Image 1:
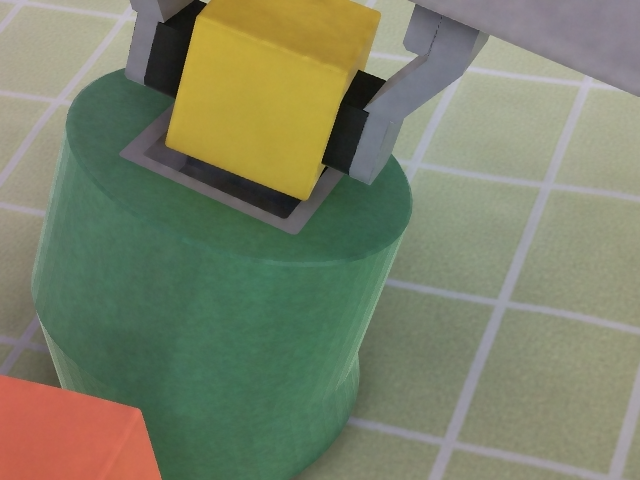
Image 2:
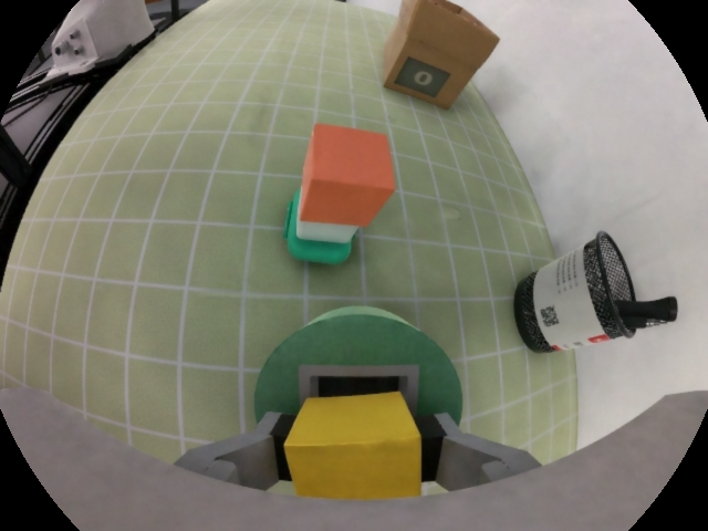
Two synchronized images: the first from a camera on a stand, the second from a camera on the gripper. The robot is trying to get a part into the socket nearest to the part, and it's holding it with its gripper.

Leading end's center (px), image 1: [256, 140]
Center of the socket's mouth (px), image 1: [244, 153]
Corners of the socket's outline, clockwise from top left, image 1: [140, 154], [206, 93], [339, 153], [286, 220]
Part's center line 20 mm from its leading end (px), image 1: [280, 66]
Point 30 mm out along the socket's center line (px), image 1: [279, 38]
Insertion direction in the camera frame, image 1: [-0.28, 0.79, 0.54]
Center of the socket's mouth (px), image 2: [358, 420]
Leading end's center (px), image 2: [357, 435]
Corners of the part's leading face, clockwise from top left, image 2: [305, 396], [400, 390], [403, 464], [318, 470]
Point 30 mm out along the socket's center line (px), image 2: [358, 469]
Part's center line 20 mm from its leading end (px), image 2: [356, 466]
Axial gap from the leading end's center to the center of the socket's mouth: 1 mm
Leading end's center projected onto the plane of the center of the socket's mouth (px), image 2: [357, 434]
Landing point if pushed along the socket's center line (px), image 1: [256, 143]

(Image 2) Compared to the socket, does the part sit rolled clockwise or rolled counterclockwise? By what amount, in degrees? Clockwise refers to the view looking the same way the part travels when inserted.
5° counterclockwise

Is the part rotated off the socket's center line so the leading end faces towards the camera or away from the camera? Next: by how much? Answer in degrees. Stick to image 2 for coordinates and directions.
0°

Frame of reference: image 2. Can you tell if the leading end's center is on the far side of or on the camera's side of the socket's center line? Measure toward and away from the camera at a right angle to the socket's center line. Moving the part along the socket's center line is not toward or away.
Far side

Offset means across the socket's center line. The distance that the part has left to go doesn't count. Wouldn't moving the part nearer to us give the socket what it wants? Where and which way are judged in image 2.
Yes

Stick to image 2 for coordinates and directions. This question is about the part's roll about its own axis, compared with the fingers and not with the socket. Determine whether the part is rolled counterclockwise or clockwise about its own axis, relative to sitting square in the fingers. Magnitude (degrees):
6° counterclockwise
